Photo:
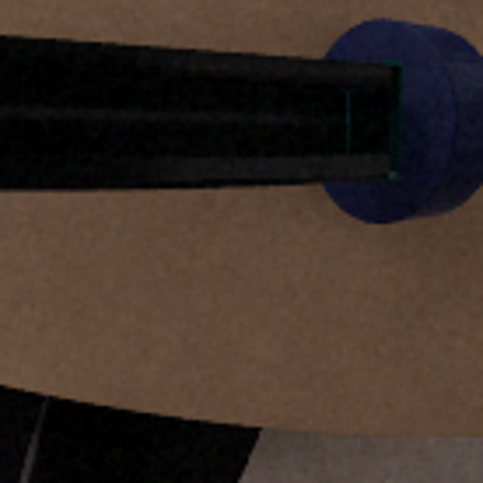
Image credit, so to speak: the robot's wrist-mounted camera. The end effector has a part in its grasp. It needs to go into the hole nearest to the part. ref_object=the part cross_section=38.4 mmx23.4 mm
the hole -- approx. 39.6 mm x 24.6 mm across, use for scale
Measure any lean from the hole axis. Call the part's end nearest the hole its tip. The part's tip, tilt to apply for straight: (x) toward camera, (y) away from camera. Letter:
y
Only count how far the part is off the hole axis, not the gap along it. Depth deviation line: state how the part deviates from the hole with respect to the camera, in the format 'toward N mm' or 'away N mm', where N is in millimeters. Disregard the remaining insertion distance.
toward 7.6 mm
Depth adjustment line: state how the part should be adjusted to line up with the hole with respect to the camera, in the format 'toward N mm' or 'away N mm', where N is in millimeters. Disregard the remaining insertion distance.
away 7.6 mm
